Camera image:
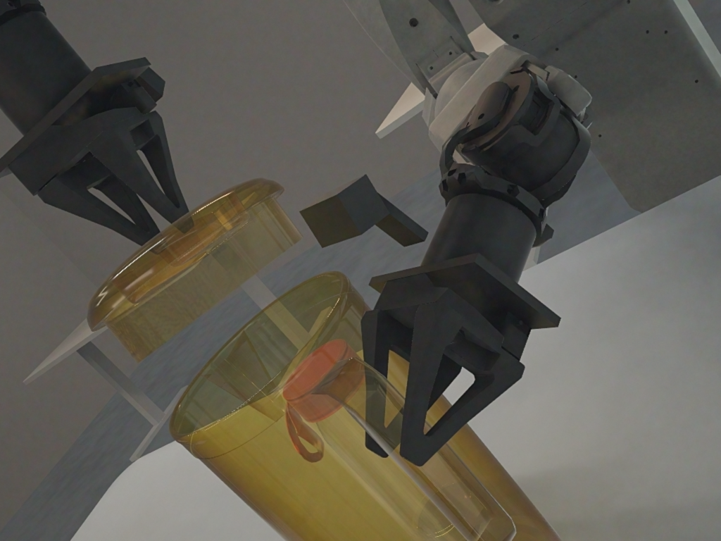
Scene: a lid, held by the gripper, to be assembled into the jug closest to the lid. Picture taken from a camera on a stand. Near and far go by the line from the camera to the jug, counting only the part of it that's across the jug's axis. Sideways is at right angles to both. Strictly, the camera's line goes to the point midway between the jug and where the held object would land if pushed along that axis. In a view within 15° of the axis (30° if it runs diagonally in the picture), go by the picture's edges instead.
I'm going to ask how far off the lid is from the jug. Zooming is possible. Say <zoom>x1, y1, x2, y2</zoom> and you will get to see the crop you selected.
<zoom>70, 141, 470, 541</zoom>
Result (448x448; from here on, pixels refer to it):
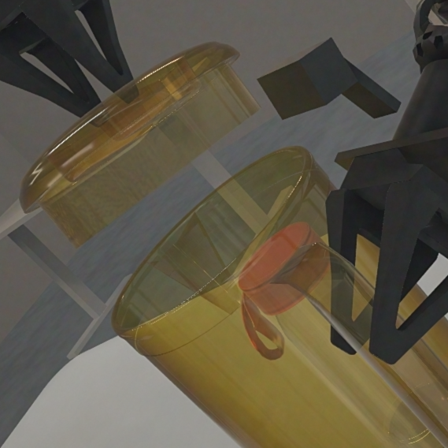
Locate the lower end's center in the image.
(171, 176)
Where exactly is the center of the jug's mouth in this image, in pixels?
(208, 232)
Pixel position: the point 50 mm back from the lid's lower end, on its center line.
(117, 108)
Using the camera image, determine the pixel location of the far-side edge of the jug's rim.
(190, 211)
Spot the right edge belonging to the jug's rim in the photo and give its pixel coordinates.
(298, 148)
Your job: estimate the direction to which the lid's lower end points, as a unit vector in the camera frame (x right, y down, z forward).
[0.60, 0.79, 0.09]
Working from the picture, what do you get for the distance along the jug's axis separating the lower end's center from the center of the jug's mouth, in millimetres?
37 mm
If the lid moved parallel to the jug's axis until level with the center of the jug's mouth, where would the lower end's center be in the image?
(213, 222)
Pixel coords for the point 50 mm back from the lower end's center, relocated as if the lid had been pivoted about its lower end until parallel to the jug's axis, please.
(111, 112)
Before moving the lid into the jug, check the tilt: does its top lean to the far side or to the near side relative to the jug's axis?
Far side
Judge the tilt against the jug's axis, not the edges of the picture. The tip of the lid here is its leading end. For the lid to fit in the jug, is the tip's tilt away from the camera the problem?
No
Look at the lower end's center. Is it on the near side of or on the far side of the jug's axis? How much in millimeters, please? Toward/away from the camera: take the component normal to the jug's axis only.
Can't tell exactly from this view: probably between 4 mm to the far side and 14 mm to the far side. A closer look or another angle would help.
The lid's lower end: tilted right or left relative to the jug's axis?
Left
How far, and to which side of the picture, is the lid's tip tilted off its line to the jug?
5.1° to the left
